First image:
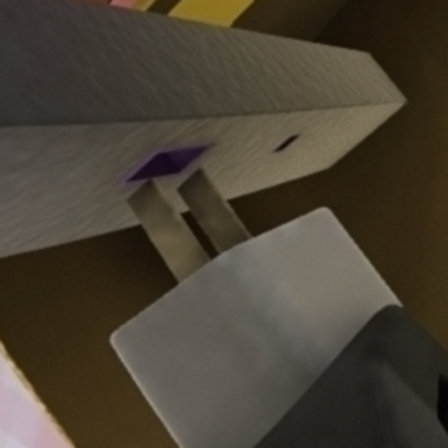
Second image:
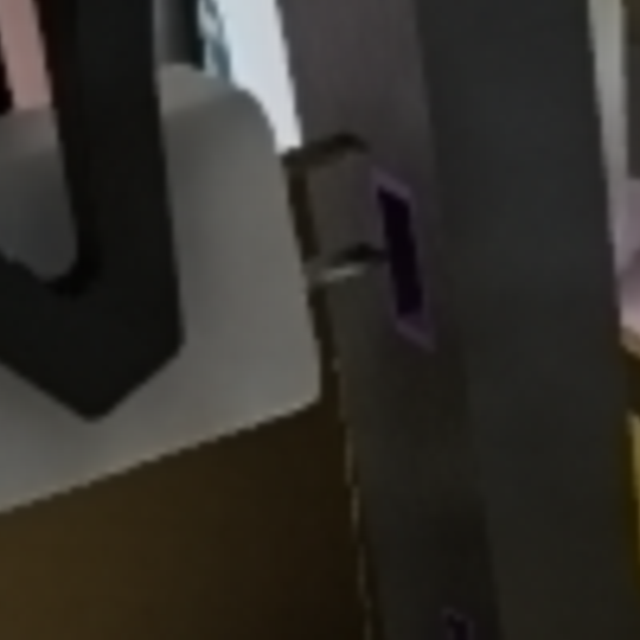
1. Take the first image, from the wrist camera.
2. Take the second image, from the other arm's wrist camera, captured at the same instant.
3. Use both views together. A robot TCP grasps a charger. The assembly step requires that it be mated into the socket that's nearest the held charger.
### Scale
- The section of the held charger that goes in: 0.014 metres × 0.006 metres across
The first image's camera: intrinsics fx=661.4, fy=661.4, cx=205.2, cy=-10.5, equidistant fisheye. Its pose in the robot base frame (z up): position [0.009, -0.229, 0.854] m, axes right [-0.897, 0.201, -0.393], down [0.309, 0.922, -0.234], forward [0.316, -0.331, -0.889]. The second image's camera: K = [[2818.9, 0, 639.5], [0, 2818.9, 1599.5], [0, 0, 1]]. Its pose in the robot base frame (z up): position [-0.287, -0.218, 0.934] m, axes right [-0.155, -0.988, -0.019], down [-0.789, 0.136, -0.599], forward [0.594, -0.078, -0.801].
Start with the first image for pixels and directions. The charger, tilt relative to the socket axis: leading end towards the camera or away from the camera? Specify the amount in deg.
Away, 1 degree

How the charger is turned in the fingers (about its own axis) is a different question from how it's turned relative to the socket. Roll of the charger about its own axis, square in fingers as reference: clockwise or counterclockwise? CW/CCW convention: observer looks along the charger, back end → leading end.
Counterclockwise

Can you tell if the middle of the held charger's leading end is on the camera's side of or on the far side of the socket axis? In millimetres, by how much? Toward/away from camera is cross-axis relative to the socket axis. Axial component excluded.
Camera's side, 10.2 mm

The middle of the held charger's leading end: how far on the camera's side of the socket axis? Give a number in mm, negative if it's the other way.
10.2

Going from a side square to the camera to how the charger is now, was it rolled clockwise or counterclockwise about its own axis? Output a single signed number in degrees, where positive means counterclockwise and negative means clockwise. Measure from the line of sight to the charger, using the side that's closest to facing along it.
34

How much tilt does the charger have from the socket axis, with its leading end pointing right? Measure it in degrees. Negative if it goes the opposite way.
0
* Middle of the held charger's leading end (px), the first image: [165, 182]
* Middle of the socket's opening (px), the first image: [169, 163]
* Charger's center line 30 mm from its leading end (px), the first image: [280, 348]
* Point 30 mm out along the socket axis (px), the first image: [271, 312]
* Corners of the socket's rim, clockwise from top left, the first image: [124, 182], [158, 152], [209, 146], [178, 173]
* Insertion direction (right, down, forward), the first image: [-0.55, -0.72, 0.43]
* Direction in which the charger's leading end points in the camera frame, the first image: [-0.55, -0.71, 0.44]
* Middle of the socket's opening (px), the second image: [403, 261]
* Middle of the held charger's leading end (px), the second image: [368, 197]
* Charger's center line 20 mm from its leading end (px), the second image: [221, 244]
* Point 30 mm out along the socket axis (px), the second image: [188, 334]
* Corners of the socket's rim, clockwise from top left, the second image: [376, 184], [408, 202], [429, 337], [397, 318]
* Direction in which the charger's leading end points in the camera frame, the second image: [0.84, -0.44, 0.33]
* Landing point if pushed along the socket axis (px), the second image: [403, 185]
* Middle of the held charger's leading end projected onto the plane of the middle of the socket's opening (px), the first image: [148, 156]

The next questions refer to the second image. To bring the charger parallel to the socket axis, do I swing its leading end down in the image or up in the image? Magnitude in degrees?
0 degrees

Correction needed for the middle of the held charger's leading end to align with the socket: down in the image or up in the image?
Down

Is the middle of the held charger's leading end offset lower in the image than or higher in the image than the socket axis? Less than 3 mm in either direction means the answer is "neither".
Higher
